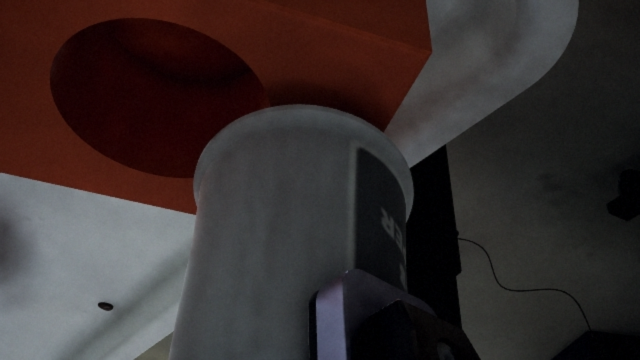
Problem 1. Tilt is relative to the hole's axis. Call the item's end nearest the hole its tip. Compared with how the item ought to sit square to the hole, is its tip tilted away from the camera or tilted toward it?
Away from the camera

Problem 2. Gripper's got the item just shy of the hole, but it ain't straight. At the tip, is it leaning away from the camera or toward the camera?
Away

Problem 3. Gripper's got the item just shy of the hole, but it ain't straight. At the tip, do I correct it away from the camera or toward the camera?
Toward

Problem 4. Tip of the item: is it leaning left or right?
Right.

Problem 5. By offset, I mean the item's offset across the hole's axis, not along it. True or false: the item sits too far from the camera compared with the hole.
True

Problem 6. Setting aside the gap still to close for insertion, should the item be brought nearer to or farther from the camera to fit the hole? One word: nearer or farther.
nearer

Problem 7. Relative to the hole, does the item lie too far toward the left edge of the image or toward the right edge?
It lies too far toward the right edge.

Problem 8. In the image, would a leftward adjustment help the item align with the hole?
Yes

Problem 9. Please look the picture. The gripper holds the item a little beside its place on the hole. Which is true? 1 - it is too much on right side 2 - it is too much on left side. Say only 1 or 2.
1
